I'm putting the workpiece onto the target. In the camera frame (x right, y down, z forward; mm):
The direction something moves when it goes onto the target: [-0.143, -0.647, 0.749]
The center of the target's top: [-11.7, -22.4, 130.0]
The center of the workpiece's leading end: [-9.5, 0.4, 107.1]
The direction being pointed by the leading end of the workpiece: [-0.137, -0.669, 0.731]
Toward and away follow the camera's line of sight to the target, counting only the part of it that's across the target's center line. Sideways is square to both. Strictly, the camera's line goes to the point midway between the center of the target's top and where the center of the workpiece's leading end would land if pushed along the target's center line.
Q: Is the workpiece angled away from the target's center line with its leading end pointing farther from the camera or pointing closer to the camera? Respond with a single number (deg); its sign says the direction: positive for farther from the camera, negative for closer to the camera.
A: -2
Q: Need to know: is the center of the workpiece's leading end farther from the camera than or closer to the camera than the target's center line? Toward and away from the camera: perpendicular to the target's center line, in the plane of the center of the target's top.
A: Farther
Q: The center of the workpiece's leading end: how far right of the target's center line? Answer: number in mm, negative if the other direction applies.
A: -2.5
